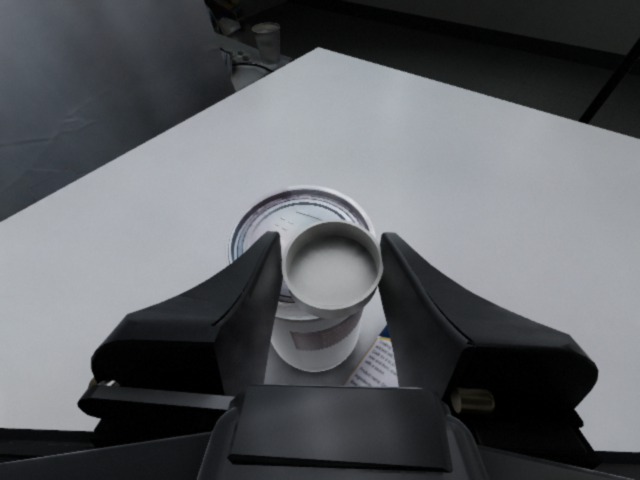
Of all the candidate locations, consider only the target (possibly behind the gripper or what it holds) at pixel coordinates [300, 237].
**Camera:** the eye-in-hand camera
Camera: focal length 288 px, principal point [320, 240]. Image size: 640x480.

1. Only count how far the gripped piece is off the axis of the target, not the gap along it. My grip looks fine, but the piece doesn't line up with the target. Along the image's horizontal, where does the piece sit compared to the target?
To the right of it.

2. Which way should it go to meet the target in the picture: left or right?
Left

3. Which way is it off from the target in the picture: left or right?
Right

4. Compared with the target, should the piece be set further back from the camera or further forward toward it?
Further back

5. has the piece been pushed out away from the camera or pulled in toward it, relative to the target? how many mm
pulled in toward the camera, 26.9 mm

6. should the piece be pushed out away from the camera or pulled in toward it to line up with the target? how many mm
pushed out away from the camera, 26.9 mm
